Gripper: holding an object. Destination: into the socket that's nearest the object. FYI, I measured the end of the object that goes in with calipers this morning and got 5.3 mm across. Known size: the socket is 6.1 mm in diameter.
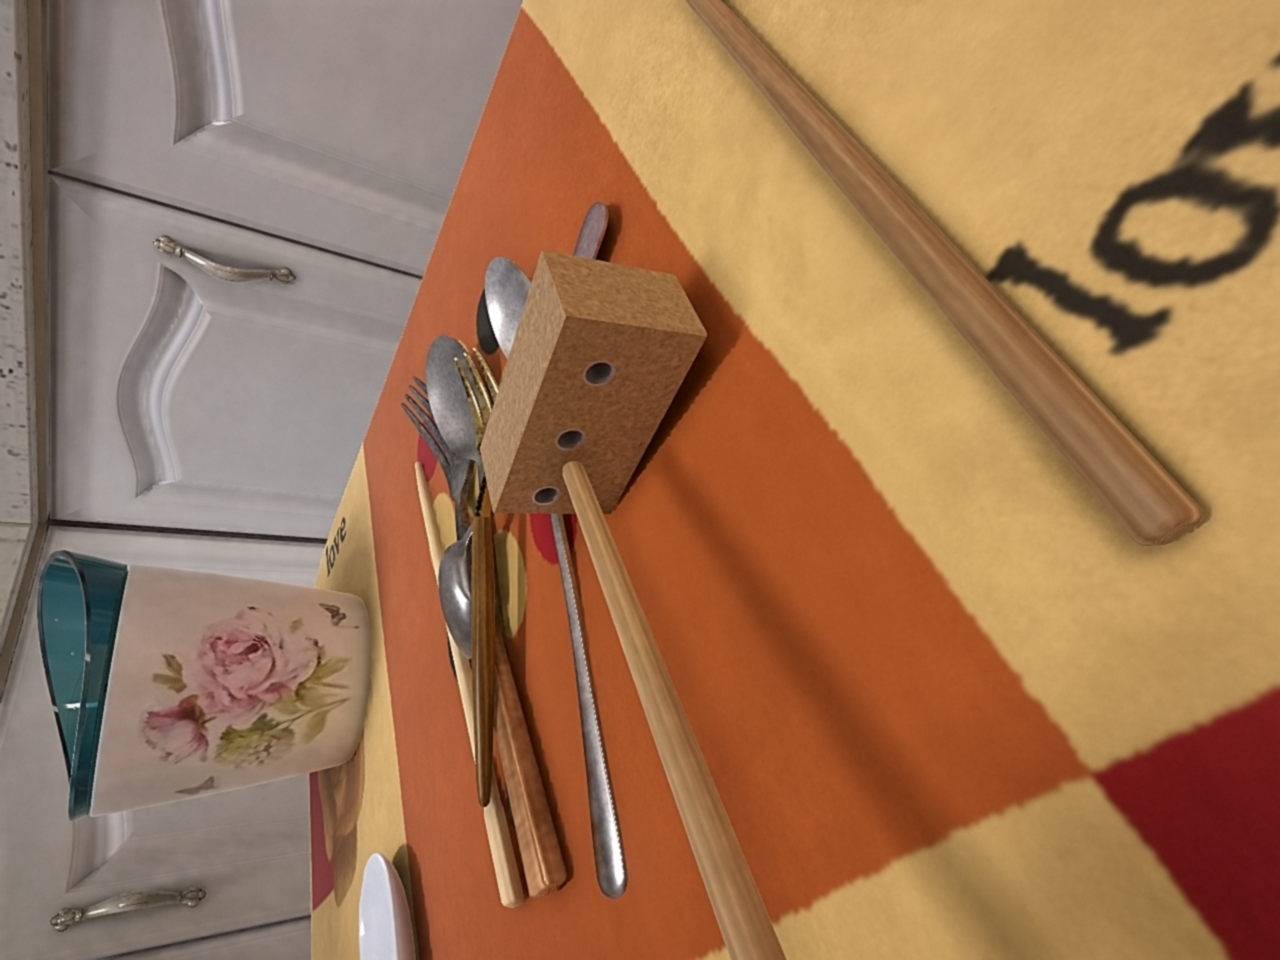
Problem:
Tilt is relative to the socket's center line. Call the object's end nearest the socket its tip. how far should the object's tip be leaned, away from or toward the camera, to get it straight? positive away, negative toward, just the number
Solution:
-11°
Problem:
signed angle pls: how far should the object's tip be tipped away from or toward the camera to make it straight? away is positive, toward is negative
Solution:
-11°
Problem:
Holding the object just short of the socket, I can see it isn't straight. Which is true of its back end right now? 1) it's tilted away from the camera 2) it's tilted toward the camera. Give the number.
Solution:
2
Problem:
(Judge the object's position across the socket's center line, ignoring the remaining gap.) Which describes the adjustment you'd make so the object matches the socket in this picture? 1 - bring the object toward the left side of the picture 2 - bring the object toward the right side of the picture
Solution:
2
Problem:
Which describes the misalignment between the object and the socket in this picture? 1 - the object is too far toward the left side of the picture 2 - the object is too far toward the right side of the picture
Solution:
1
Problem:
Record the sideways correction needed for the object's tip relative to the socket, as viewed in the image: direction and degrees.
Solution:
Right, 2°
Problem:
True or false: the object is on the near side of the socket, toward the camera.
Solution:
False
